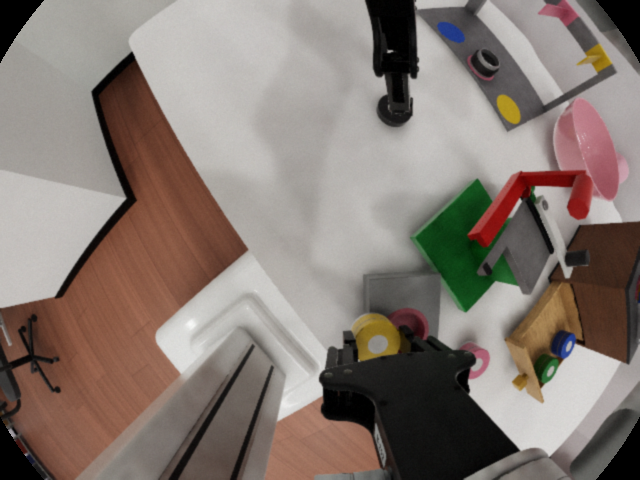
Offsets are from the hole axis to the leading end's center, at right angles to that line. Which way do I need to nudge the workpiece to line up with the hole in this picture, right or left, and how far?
Right, 32.4 mm
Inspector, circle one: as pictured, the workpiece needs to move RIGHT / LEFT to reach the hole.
Right
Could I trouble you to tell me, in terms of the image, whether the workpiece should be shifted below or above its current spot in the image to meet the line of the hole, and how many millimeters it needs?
Below, 5.4 mm
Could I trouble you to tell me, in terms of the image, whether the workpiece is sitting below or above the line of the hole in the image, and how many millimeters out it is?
Above, 5.4 mm
